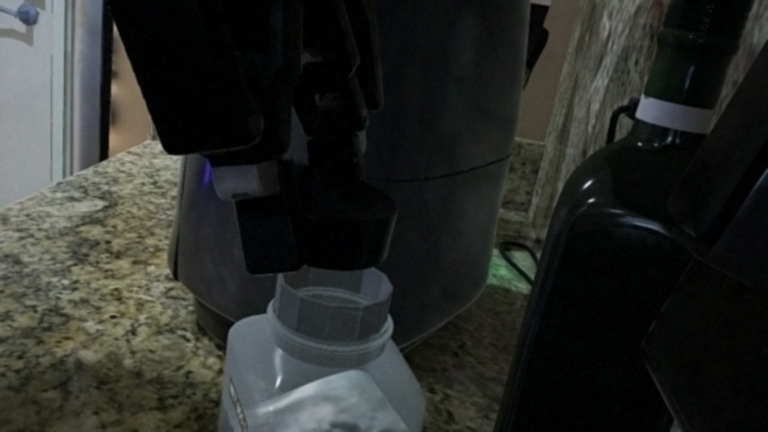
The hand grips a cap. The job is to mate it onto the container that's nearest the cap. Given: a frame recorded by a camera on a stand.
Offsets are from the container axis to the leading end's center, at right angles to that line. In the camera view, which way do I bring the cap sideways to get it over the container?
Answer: To the right
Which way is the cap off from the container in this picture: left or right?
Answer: left
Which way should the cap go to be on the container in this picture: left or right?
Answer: right
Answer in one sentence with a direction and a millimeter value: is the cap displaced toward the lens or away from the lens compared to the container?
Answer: It is displaced 24 mm toward the lens.
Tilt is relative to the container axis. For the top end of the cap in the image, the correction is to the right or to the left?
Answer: left
